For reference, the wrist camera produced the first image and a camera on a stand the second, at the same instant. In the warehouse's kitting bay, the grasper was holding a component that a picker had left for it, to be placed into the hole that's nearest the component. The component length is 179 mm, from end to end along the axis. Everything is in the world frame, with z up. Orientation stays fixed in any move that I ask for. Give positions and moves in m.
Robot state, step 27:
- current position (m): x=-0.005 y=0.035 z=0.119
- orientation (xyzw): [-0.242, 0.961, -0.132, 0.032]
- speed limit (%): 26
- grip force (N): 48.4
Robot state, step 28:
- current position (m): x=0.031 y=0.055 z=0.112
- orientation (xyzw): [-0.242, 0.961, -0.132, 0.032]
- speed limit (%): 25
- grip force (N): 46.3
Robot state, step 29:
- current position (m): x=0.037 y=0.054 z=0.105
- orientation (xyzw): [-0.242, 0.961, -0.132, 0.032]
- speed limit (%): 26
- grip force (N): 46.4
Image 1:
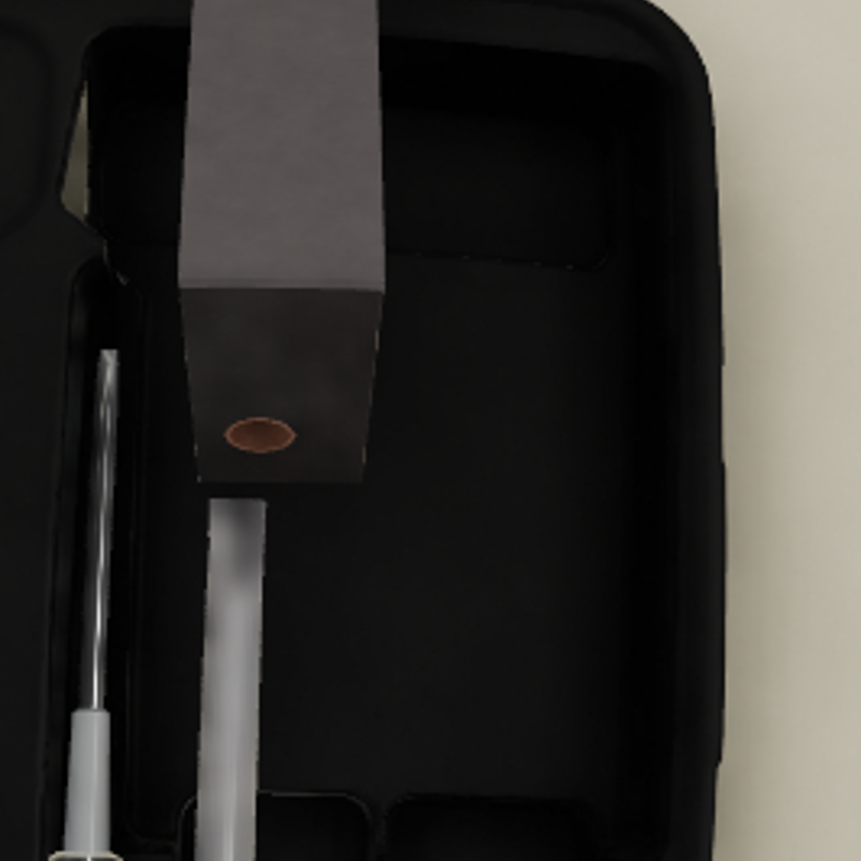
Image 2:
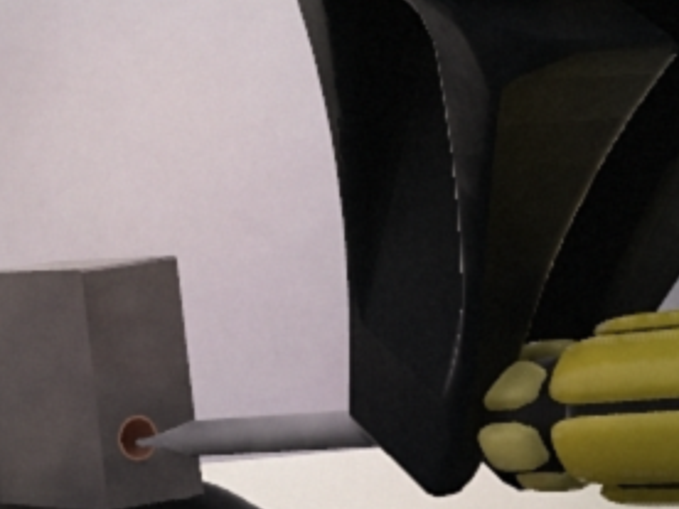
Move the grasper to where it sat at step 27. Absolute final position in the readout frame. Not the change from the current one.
x=-0.005 y=0.035 z=0.119

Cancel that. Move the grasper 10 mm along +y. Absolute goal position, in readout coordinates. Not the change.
x=0.037 y=0.064 z=0.105
